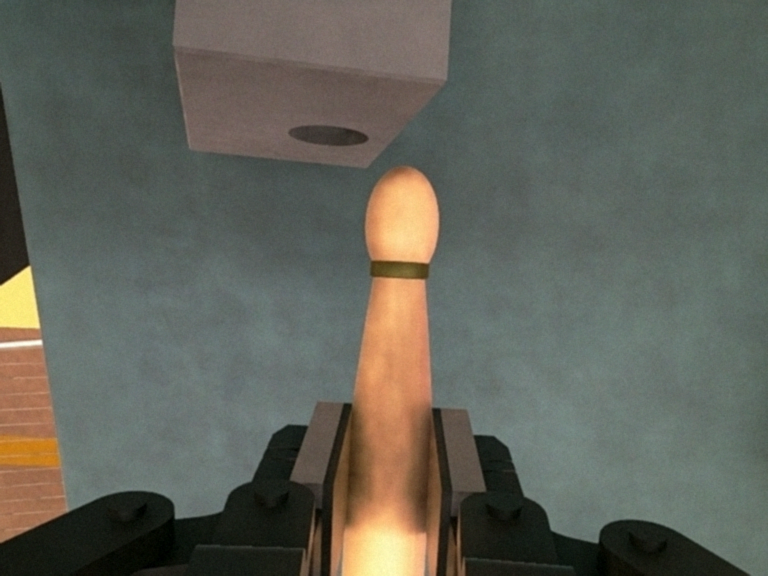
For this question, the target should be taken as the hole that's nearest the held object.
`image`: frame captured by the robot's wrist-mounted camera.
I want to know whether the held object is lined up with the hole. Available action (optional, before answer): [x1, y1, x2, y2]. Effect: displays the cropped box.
[220, 50, 620, 450]
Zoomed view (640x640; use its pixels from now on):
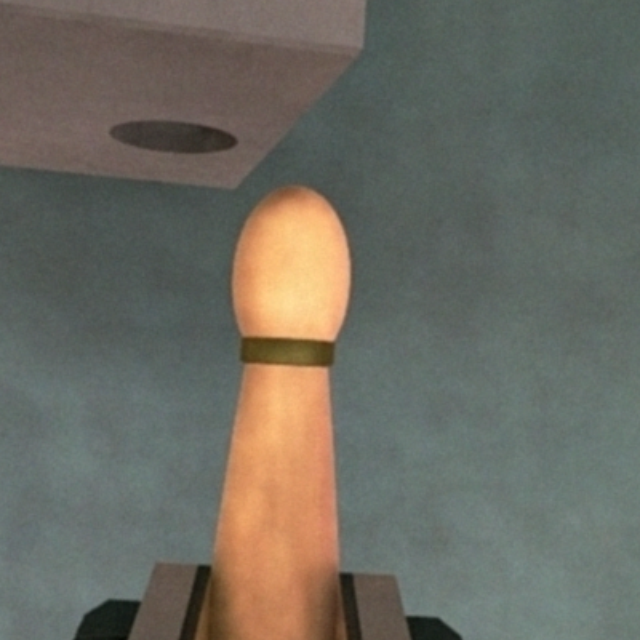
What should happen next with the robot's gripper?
Tilt the held object's rear end 3.8° toward the camera, pivoting on its leading end. Move the held object 15.4 mm left and 14.7 mm away from the camera. Then push it straight in.
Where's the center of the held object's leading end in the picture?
x=296, y=187
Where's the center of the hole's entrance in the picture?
x=173, y=137
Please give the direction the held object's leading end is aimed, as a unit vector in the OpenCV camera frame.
[0.06, -1.00, -0.01]
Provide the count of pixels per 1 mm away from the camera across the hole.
1.9
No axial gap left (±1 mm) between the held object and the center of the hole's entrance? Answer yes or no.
No
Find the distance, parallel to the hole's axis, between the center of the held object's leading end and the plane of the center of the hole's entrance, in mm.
8.4 mm
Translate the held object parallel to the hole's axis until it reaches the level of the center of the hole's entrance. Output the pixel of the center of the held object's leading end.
x=300, y=116
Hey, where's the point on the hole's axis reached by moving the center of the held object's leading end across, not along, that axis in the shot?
x=168, y=202
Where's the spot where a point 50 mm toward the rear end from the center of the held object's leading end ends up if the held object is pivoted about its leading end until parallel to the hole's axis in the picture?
x=270, y=616
